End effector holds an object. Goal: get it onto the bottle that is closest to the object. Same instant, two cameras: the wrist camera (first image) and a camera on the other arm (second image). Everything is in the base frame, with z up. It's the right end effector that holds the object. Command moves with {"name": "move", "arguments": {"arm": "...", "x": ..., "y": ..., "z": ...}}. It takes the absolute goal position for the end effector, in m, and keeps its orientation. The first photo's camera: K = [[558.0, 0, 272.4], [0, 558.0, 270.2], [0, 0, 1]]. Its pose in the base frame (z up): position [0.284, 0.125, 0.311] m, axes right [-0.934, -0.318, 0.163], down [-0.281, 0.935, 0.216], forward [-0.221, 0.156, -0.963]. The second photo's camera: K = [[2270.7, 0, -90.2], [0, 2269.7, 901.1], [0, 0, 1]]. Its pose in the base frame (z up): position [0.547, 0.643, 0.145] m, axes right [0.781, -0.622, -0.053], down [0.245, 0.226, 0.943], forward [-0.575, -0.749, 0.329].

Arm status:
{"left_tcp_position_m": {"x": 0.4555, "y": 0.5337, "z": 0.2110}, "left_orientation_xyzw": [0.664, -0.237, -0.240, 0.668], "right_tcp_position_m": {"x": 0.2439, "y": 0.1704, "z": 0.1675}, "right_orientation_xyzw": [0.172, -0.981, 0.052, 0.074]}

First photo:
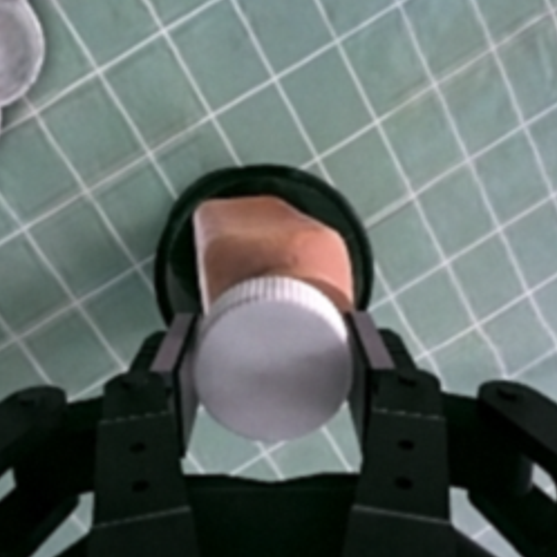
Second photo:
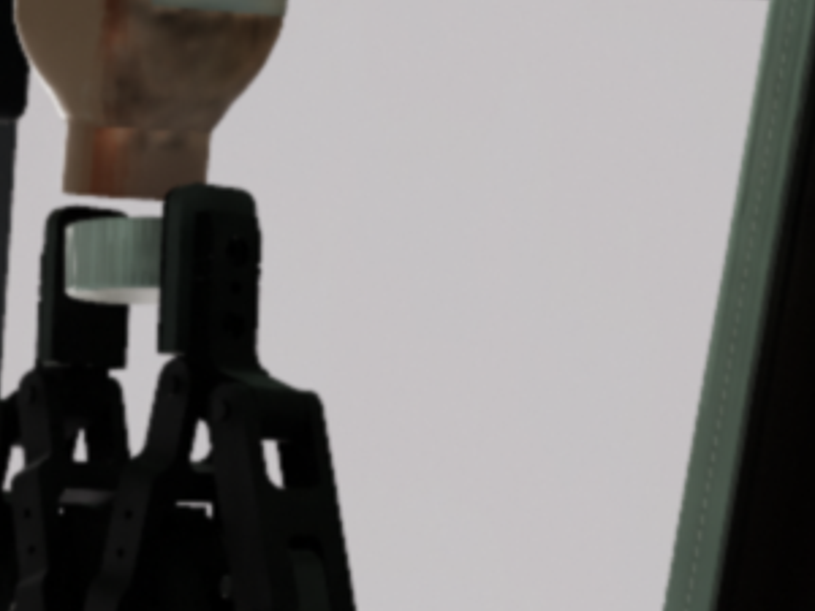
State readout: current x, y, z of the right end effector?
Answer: {"x": 0.2439, "y": 0.1704, "z": 0.1675}
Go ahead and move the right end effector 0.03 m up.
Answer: {"name": "move", "arguments": {"arm": "right", "x": 0.2439, "y": 0.1704, "z": 0.1975}}
